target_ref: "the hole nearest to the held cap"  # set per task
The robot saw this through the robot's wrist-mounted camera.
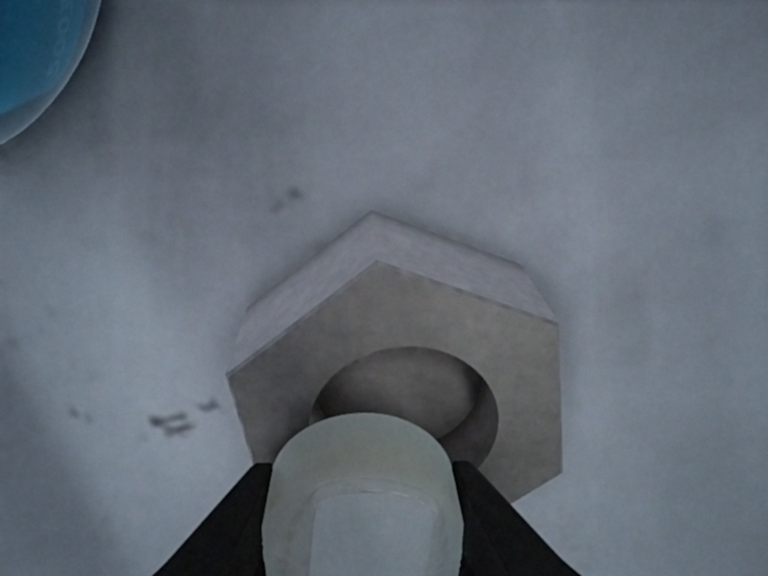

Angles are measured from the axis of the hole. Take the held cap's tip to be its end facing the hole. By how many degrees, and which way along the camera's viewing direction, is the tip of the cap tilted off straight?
2° toward the camera
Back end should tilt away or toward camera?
toward
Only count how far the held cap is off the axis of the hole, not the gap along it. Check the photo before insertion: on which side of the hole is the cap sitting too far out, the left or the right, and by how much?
The left, 8.2 mm
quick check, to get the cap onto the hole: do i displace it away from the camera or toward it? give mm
toward the camera, 7.4 mm
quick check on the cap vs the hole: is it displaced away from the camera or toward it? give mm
away from the camera, 7.4 mm
